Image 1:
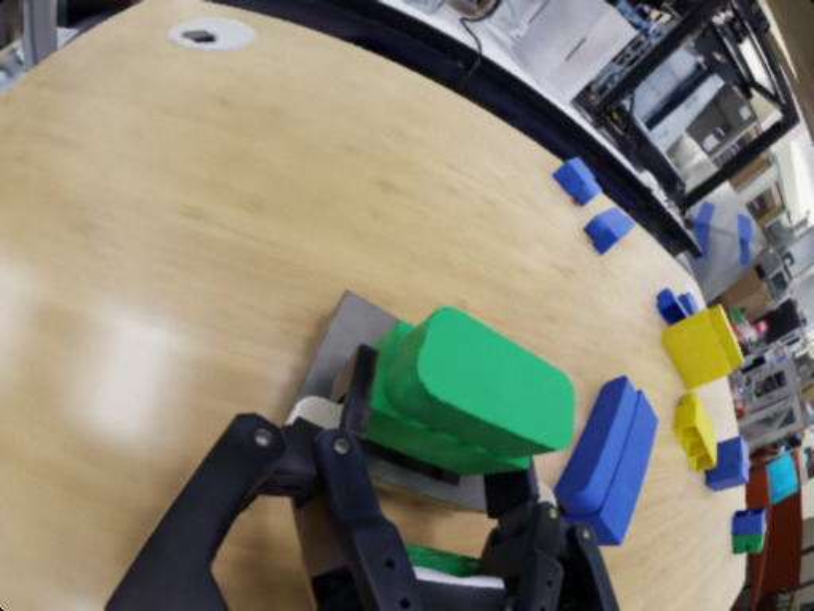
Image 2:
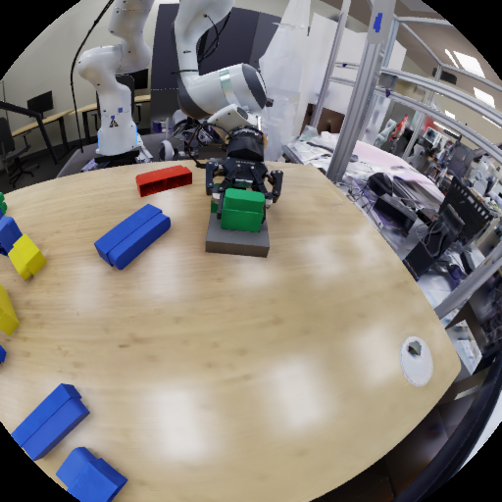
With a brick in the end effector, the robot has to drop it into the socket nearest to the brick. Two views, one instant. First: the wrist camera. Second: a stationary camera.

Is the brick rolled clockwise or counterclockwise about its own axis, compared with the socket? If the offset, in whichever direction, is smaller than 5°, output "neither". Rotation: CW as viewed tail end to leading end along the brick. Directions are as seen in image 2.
neither

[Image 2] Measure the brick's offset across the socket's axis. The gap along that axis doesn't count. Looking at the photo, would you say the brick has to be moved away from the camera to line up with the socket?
Yes

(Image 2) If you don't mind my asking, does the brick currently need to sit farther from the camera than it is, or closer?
farther
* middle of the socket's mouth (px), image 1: (405, 427)
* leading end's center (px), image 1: (415, 419)
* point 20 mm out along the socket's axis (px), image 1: (430, 420)
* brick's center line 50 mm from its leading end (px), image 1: (493, 390)
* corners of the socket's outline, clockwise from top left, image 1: (350, 360), (473, 420), (457, 486), (320, 433)
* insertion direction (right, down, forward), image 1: [-0.47, 0.43, 0.77]
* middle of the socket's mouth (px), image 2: (240, 224)
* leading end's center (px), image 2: (239, 224)
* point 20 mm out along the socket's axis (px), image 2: (242, 214)
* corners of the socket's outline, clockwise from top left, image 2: (222, 216), (258, 220), (259, 232), (220, 228)
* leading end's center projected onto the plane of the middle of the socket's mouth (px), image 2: (239, 225)
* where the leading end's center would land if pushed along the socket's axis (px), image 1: (411, 420)
